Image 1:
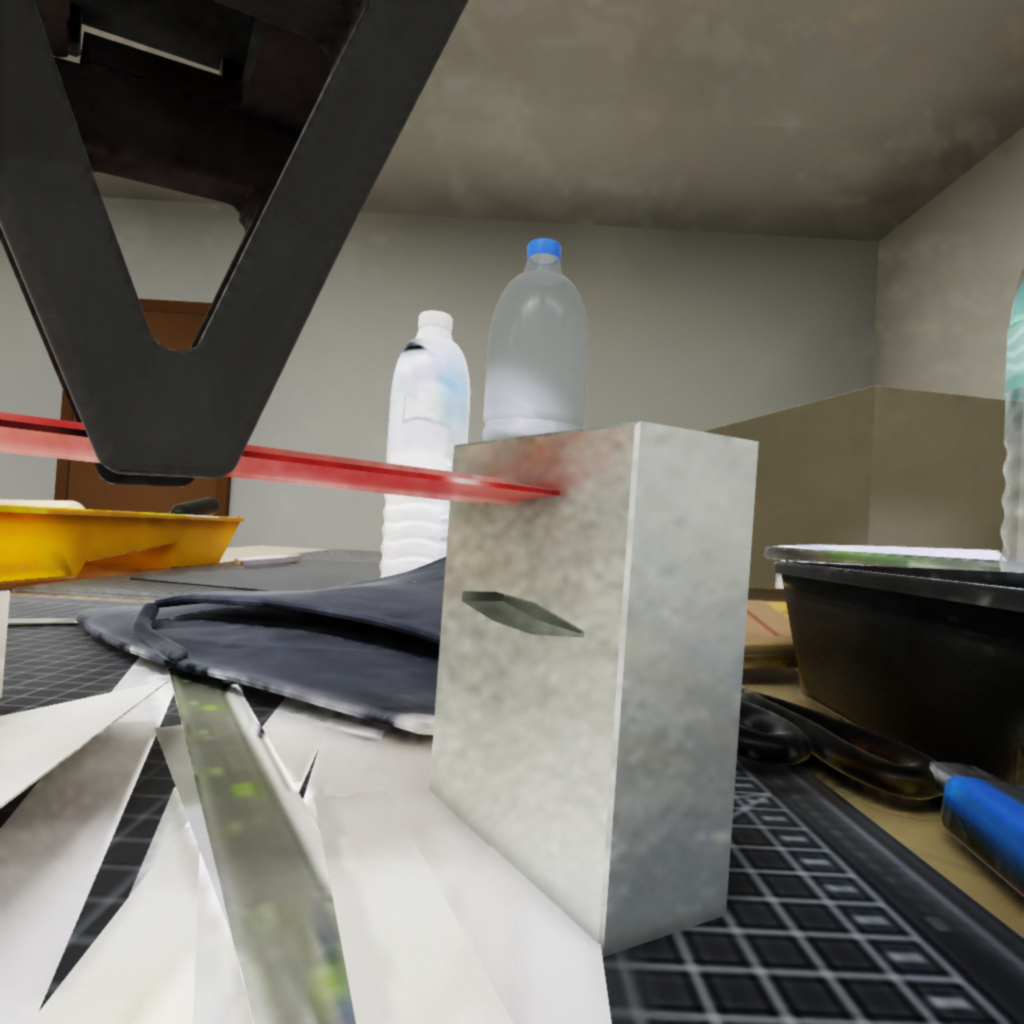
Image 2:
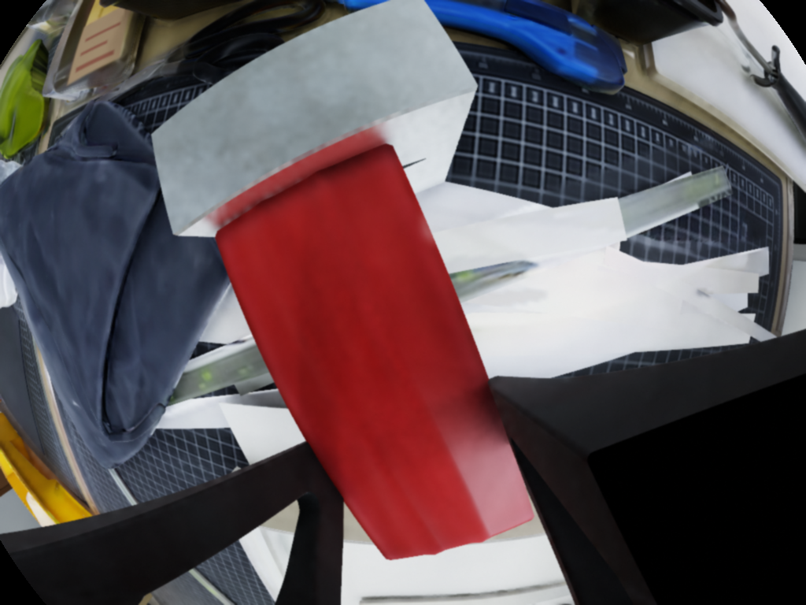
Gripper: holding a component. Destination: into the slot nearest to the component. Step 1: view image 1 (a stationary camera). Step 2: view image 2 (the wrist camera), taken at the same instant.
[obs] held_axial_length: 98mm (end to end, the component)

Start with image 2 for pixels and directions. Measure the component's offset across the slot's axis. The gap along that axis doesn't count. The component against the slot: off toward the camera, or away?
toward the camera
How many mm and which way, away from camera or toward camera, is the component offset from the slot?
20.8 mm toward the camera.
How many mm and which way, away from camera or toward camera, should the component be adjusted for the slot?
20.8 mm away from the camera.
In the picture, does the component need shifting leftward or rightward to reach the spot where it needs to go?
It needs shifting rightward.
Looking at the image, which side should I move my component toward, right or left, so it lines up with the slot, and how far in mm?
Right, 11.8 mm
